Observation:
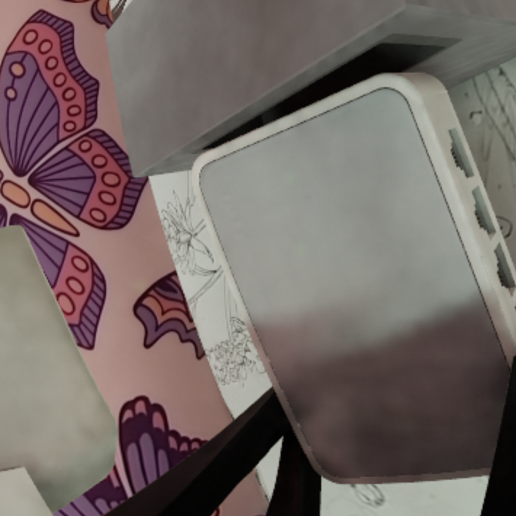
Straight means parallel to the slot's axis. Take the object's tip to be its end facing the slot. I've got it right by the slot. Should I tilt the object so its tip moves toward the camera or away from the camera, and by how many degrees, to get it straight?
Tip away from the camera, 5°
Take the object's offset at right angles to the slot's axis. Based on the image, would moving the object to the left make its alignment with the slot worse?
Yes
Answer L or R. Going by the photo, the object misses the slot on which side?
L
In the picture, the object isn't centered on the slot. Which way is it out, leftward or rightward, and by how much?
Leftward, 3 mm
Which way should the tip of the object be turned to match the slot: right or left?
Right
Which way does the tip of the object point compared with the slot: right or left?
Left
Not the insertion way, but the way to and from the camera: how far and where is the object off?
5 mm too close to the camera
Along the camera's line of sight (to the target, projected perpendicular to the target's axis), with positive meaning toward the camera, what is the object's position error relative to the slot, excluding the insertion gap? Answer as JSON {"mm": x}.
{"mm": 5}
